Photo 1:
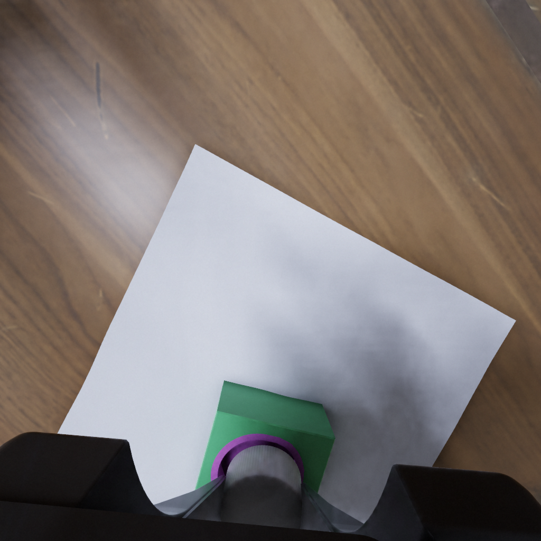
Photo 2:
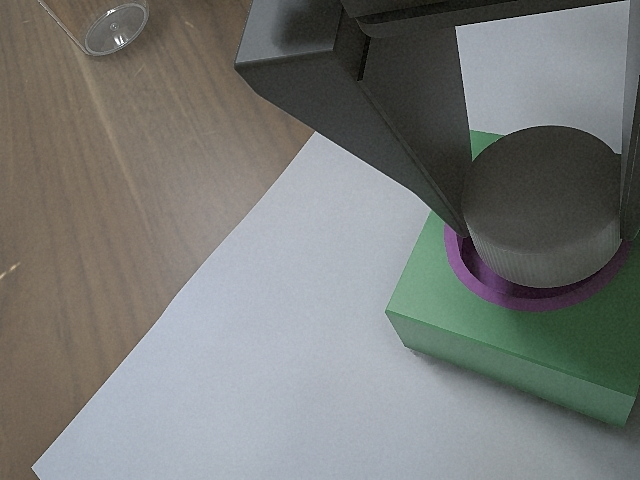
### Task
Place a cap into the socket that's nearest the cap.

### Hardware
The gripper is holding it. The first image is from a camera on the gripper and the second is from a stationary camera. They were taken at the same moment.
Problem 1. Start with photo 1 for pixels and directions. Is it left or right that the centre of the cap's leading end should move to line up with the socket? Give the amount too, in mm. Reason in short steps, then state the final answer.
Leading end at (265, 479), socket at (257, 476)
Gap along the axis ≈ 1.7 mm
Pushed straight in, it lands at (264, 476)
Its miss has a component of 7.2 px right
Scale that way ≈ 1.99 px/mm
Offset = 7.2 / 1.99 = 3.6 mm
So: 3.6 mm left

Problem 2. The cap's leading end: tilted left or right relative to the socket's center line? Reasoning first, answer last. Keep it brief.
Leading end at (265, 479)
10 mm back along its center line: (263, 498)
If it were straight, that would be at (265, 498)
The difference has a component of 1.7 px left
At about 2.17 px/mm, that's 1.7 / 2.17 = 0.8 mm
Its rear end leans asin(0.8 / 10) = 5° that way, so its leading end points right
So: right

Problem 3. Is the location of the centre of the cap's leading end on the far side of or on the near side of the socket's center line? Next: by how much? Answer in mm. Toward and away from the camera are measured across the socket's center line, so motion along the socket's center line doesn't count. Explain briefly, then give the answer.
Photo 1: leading end at (265, 479), socket at (257, 476)
Photo 2: leading end at (548, 226), socket at (533, 228)
Let g be the gap along the axis, d the offset away from photo 1's camera, and s the offset to the right in photo 1
s ≈ 3.6 mm
In photo 1 it looks 1.4 mm out along the axis: 0.68 g + 0.73 d - 0.01 s = 1.4
In photo 2 it looks 0.3 mm out along the axis: 0.51 g - 0.86 d - 0.05 s = 0.3
Solving: g = 1.7 mm, d = 0.4 mm
So: 0.4 mm to the far side

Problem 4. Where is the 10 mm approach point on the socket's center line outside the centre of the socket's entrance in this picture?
(257, 494)

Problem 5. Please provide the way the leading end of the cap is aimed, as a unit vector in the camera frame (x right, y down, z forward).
[0.03, -0.11, 0.99]

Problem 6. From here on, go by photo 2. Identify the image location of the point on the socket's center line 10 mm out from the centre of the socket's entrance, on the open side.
(532, 208)

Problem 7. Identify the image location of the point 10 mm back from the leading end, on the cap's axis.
(544, 205)

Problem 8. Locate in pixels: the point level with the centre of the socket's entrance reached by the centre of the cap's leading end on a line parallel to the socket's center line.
(548, 230)
